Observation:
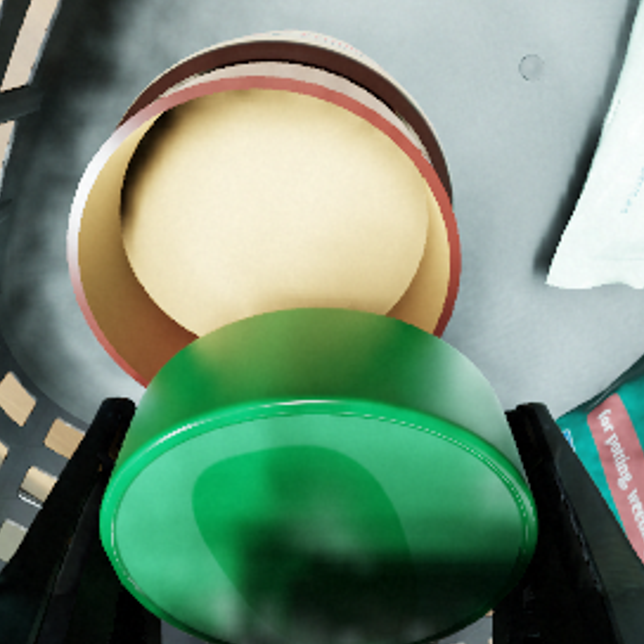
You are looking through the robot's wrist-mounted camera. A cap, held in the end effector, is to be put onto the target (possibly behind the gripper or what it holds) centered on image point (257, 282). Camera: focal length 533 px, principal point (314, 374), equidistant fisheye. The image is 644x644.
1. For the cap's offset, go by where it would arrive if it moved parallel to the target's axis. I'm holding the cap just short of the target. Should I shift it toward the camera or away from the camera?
I should shift it toward the camera.
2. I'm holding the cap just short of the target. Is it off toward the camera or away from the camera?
It's off away from the camera.
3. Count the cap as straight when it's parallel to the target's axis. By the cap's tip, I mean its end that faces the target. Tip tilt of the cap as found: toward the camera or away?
As found, the tip is tilted 4° away from the camera.
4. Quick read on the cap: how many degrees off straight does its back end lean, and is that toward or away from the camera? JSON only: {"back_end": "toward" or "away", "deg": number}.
{"back_end": "toward", "deg": 4}
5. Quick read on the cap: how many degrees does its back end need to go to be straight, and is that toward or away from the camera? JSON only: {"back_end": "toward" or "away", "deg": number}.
{"back_end": "away", "deg": 4}
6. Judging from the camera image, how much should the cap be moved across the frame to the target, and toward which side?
12 mm toward the left
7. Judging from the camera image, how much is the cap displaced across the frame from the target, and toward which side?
12 mm toward the right
